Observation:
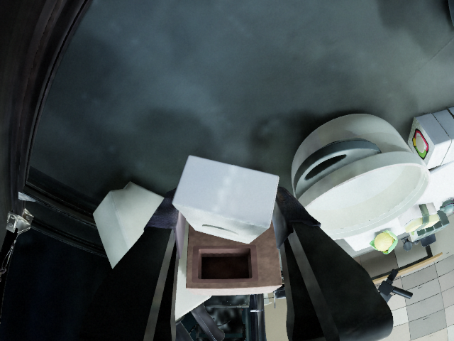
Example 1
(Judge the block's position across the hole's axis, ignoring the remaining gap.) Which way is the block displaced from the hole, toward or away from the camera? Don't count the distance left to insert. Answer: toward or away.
away

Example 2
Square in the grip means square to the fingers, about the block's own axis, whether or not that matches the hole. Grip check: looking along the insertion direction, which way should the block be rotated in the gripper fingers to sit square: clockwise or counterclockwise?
Counterclockwise

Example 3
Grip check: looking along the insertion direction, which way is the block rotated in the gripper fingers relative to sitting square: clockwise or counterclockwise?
Clockwise

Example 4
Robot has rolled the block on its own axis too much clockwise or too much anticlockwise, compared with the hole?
clockwise

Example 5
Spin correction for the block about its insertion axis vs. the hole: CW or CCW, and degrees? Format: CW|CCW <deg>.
CCW 15.4

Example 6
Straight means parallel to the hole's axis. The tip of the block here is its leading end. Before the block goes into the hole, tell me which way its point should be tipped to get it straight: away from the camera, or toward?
Toward
